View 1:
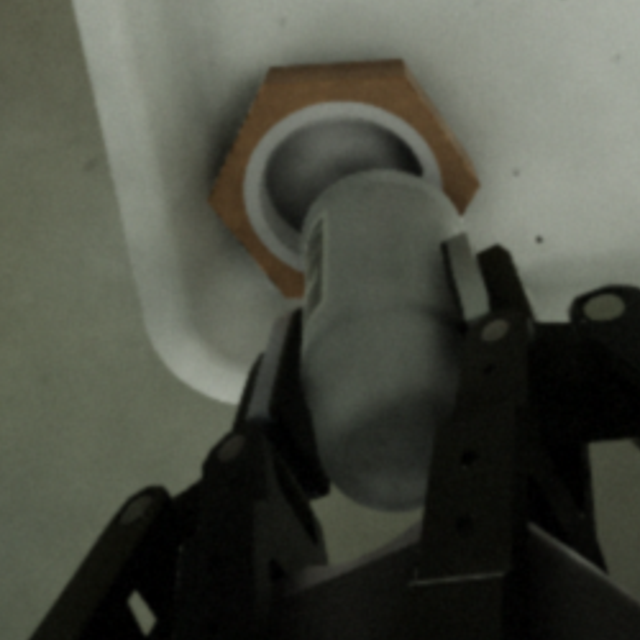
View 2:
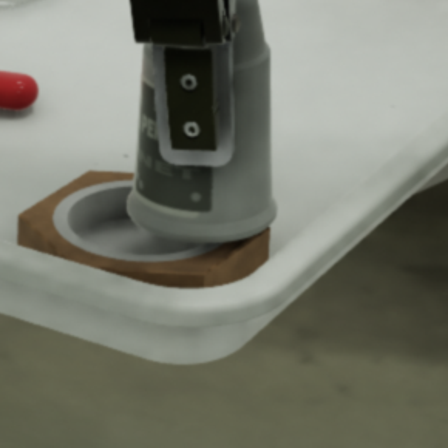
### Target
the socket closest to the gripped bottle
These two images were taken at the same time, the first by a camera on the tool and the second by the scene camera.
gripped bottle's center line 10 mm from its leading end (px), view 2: (202, 180)
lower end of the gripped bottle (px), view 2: (201, 211)
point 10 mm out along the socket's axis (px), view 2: (145, 189)
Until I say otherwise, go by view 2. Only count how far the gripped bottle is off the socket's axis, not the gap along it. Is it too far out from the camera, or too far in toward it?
Too far out from the camera, 1.4 mm.
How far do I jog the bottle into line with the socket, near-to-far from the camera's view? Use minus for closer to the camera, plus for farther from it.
-1.4 mm
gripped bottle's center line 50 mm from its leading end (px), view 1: (390, 370)
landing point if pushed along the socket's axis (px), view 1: (382, 237)
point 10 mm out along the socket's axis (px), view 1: (341, 212)
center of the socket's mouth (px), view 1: (342, 194)
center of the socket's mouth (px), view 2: (144, 219)
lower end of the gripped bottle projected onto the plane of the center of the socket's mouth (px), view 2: (201, 220)
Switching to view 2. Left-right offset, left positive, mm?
-17.2 mm
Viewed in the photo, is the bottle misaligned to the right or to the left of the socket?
Right
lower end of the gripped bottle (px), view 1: (382, 243)
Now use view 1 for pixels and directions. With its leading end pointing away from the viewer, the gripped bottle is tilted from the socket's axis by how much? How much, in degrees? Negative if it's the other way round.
+1
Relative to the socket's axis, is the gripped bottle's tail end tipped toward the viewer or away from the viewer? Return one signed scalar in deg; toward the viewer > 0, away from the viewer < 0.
+1
